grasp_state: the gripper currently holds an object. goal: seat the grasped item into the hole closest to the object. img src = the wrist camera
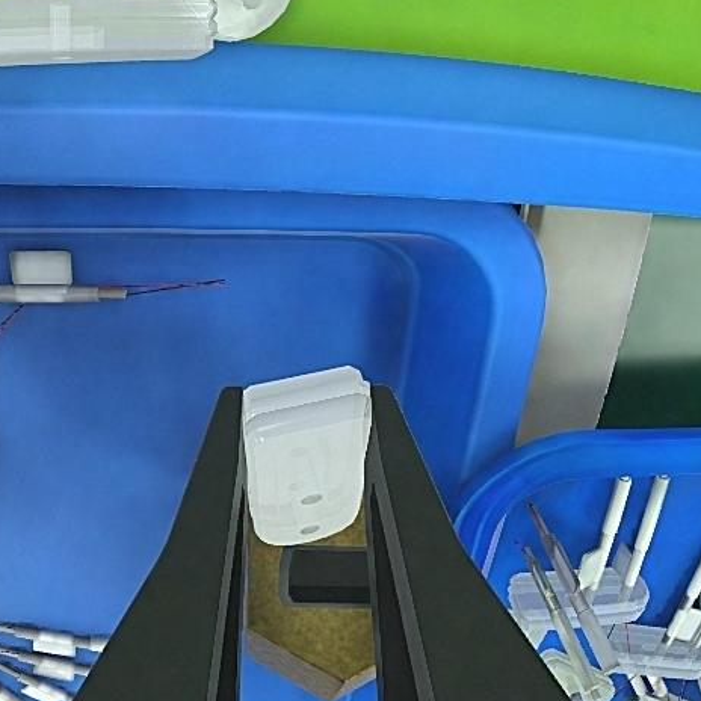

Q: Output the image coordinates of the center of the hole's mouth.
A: (343,576)
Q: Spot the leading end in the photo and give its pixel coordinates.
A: (303,522)
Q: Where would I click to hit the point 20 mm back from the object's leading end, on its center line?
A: (304,480)
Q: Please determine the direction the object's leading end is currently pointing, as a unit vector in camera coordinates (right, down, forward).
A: [-0.01, 0.67, 0.74]
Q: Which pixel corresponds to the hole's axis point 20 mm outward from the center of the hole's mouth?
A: (355,545)
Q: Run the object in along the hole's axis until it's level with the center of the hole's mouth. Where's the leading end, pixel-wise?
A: (300,536)
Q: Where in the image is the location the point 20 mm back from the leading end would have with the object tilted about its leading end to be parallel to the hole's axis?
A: (310,482)
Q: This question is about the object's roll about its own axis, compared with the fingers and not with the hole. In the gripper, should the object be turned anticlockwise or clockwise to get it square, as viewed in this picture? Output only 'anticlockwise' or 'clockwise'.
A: clockwise
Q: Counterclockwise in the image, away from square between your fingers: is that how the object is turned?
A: Yes
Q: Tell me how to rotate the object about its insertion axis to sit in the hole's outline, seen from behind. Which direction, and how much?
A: Clockwise, 15 degrees
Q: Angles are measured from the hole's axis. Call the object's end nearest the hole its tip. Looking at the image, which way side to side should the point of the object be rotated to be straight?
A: Left
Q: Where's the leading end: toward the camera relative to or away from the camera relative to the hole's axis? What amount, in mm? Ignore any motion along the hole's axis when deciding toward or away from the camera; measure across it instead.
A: 6.6 mm away
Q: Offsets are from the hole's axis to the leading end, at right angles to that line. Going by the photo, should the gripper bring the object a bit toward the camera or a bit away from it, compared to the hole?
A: A bit toward the camera, 6.6 mm.
